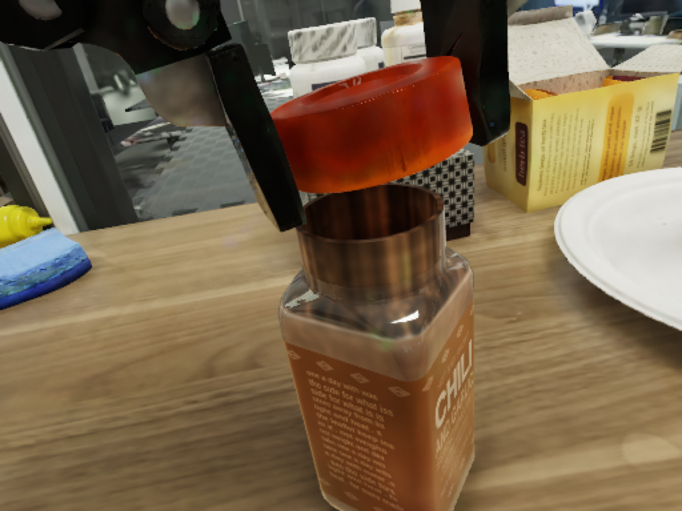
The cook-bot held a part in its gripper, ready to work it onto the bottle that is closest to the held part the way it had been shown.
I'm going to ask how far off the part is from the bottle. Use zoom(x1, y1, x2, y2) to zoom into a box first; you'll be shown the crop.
zoom(250, 10, 560, 320)
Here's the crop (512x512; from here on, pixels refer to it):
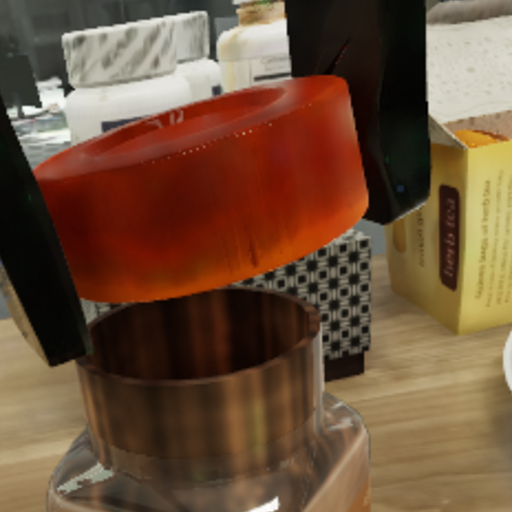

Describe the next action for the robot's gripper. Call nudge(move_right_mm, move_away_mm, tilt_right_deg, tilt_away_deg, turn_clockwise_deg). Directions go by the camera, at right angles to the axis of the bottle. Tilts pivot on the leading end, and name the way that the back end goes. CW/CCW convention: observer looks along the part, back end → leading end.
nudge(-3.9, -2.7, 8, 0, 0)

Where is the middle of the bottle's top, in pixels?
(193, 328)

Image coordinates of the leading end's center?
(210, 237)

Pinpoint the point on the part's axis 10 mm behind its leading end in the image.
(192, 168)

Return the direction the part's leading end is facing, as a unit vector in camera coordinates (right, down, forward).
[0.28, 0.85, 0.45]

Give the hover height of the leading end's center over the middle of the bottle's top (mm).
13 mm

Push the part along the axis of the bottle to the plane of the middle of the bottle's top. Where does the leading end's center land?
(218, 318)
